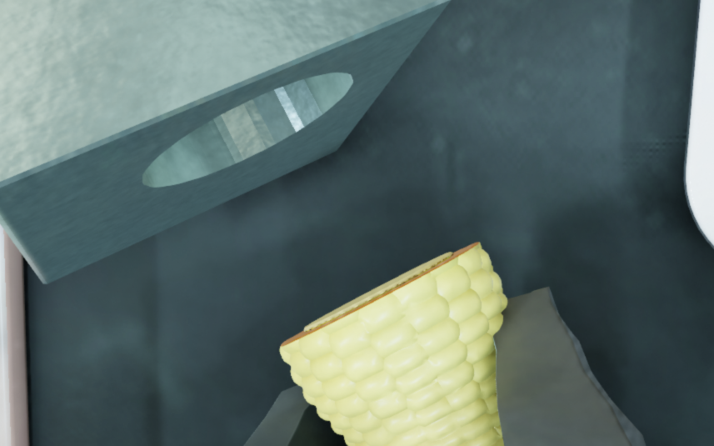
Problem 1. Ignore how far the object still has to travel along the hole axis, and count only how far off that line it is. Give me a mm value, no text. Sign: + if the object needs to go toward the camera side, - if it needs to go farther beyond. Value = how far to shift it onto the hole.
-2.8
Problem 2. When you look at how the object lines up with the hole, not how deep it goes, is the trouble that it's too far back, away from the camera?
No
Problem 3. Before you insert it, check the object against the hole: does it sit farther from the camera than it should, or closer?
Closer
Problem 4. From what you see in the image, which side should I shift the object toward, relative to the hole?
The left
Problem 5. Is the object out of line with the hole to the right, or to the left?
right
